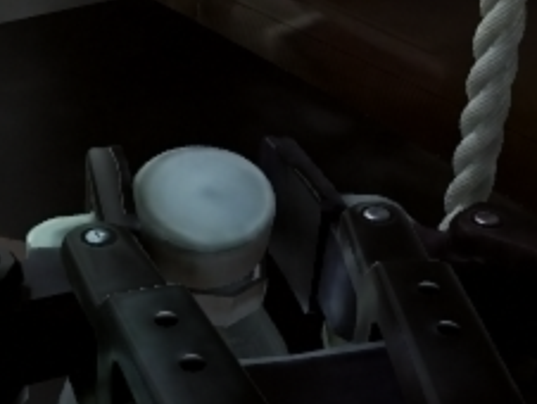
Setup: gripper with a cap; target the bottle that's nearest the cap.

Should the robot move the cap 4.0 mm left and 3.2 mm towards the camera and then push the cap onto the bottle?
Not yet. That move goes the wrong way. Swing the cap's tail end 12° away from the camera, pivoting on its leading end. Move the cap 4.0 mm right and 3.2 mm towards the camera. Then slide it straight on.
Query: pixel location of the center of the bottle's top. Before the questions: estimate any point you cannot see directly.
(212, 258)
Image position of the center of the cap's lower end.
(197, 232)
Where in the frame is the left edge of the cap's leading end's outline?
(128, 221)
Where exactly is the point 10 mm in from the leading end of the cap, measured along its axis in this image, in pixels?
(202, 200)
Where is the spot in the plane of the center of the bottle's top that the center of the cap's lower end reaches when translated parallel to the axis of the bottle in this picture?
(195, 245)
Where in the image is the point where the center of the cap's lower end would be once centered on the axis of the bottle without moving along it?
(214, 244)
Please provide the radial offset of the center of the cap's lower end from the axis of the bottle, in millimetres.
5.1 mm
